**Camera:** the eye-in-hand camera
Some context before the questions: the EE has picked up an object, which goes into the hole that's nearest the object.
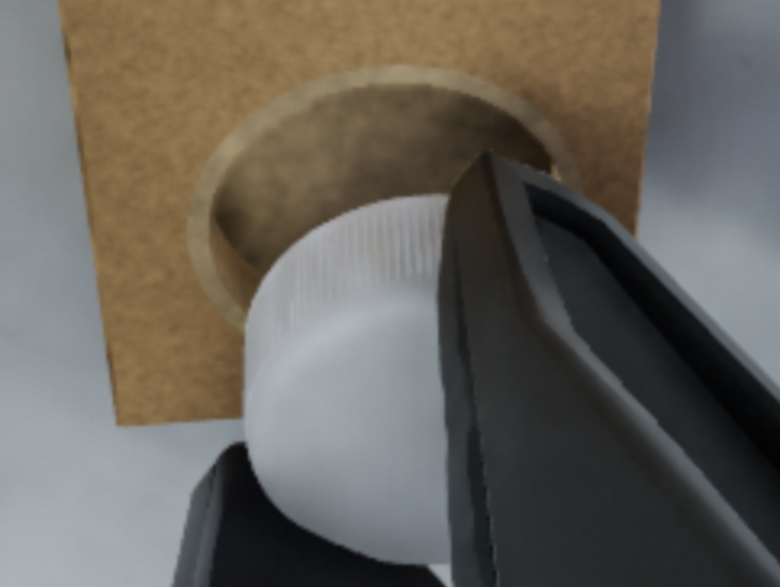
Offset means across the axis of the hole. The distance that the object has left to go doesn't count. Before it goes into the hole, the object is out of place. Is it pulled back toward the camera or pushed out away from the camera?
Pushed out
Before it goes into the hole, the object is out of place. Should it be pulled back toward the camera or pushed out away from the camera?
Pulled back
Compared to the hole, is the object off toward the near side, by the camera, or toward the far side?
Toward the far side, 1 mm.
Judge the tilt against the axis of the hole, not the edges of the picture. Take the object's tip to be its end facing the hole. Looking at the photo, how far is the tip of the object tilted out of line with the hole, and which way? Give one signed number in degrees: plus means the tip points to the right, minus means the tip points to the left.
3°
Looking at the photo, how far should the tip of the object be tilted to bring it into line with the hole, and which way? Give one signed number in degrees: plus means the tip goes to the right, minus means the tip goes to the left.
-3°
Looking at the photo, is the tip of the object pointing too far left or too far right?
It's pointing too far right.
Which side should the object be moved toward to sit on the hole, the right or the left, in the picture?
left
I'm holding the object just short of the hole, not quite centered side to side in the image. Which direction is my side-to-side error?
Rightward.
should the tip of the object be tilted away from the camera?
no
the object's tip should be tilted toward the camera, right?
yes
